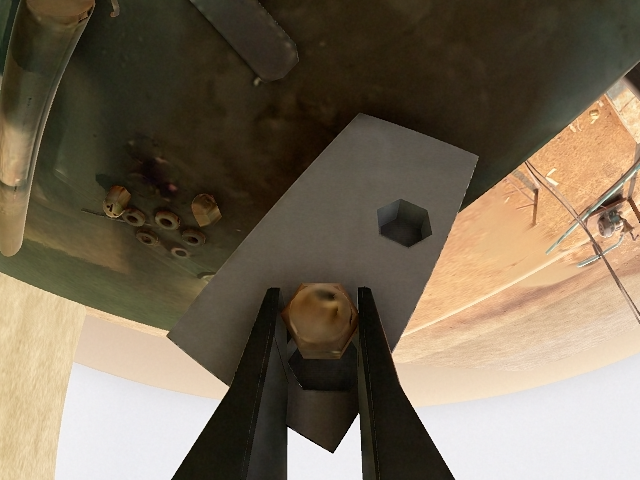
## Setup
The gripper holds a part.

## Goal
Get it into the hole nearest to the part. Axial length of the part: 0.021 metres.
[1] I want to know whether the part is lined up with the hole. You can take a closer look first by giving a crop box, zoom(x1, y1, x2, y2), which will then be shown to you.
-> zoom(230, 260, 390, 420)
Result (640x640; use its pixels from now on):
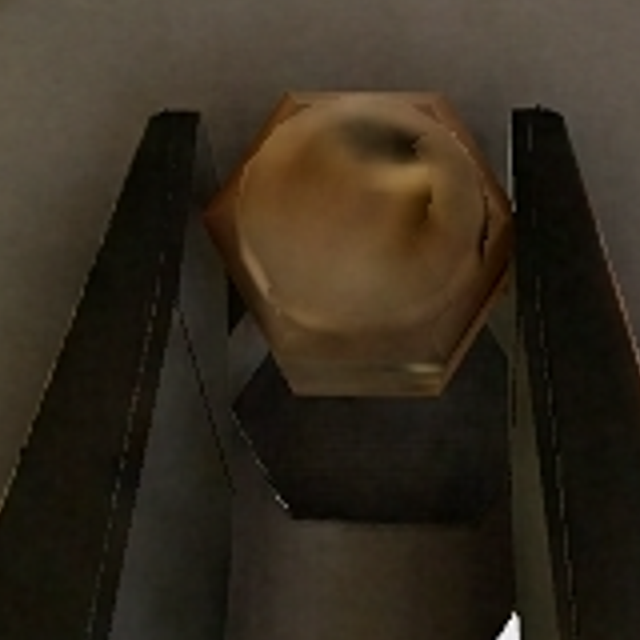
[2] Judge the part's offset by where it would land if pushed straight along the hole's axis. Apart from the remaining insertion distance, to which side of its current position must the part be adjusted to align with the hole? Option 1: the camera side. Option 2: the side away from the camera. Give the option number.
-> 1
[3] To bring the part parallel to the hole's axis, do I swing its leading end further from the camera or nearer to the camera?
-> nearer
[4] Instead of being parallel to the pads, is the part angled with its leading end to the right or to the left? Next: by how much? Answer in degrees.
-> 1° left
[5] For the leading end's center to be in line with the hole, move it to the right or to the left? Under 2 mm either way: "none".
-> none
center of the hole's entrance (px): (383, 376)
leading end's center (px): (369, 280)
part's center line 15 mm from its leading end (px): (360, 221)
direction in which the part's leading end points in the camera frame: [0.04, 0.49, 0.87]
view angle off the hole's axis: 15°
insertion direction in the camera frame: [0.04, 0.56, 0.82]
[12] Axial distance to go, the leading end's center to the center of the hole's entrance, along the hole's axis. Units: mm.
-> Hard to tell from nearly end-on: roughly 0 to 11 mm. A side view would settle it.
